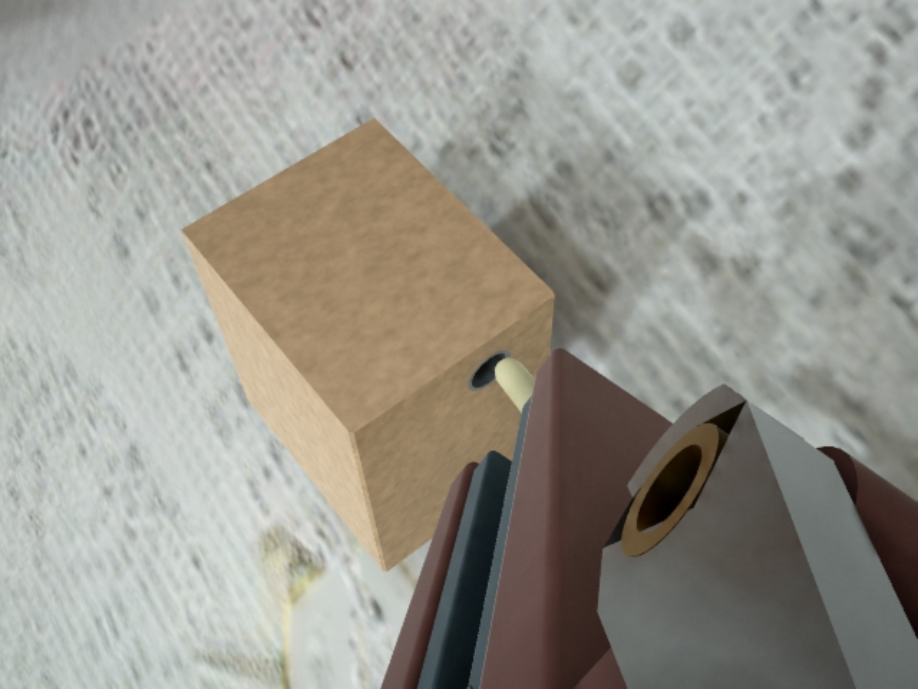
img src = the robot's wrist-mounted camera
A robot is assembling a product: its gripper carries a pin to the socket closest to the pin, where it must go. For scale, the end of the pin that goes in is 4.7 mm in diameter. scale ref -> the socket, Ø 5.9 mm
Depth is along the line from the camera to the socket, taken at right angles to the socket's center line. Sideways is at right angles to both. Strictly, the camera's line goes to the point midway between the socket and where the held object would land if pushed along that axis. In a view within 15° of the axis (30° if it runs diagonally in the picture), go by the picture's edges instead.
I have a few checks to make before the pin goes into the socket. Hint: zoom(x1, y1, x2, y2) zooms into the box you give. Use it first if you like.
zoom(430, 260, 590, 420)
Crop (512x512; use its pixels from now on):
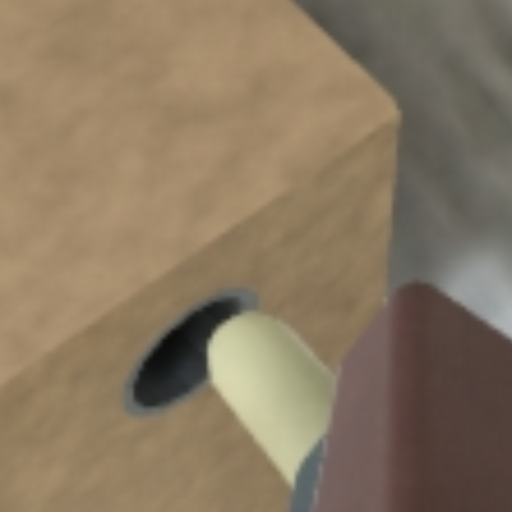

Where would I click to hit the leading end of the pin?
(233, 336)

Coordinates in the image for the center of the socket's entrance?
(191, 352)

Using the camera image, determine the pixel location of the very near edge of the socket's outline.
(169, 331)

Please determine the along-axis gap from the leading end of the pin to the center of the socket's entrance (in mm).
3.8

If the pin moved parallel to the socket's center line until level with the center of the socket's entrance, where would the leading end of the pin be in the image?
(169, 269)

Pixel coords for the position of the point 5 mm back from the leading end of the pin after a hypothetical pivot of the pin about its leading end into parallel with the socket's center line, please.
(321, 426)

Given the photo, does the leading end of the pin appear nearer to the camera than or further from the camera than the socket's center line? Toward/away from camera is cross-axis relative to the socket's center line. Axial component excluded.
nearer

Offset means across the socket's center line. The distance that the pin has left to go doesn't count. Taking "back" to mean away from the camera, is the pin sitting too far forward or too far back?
too far forward

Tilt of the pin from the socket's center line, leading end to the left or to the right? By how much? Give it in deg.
3 degrees right

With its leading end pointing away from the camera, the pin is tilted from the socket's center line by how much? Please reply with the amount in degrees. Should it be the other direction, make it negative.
+8

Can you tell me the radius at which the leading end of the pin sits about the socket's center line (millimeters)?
7.3
